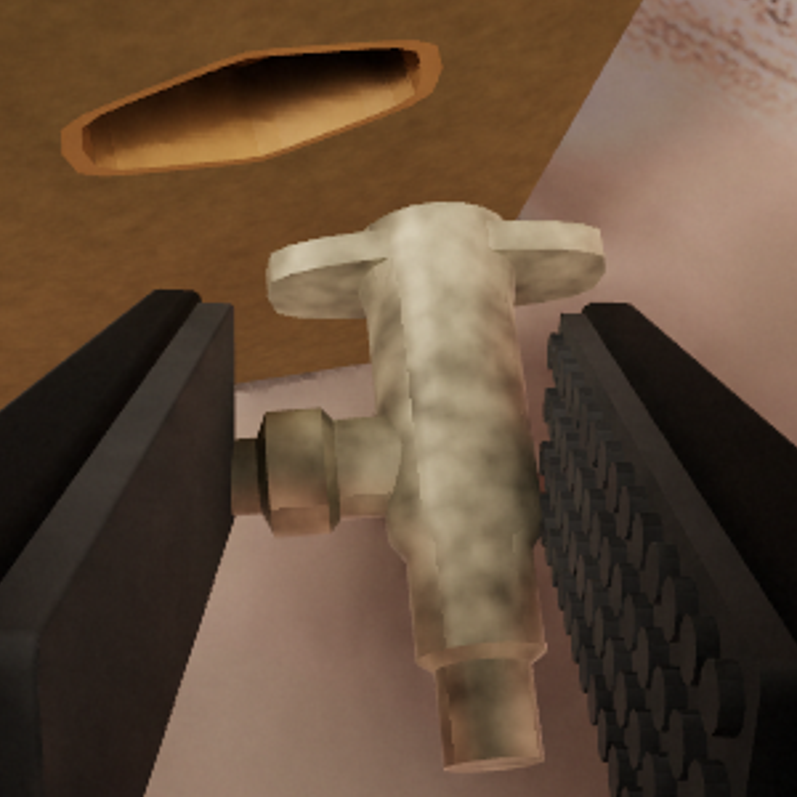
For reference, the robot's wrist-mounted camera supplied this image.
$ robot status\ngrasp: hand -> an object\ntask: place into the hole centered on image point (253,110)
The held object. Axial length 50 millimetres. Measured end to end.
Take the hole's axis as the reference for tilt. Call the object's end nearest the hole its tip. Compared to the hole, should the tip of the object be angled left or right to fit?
Left.
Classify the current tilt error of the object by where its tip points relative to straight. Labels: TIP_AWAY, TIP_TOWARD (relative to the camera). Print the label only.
TIP_AWAY
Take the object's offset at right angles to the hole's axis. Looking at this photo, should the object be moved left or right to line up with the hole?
It should be moved left.
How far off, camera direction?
7 mm too far from the camera.
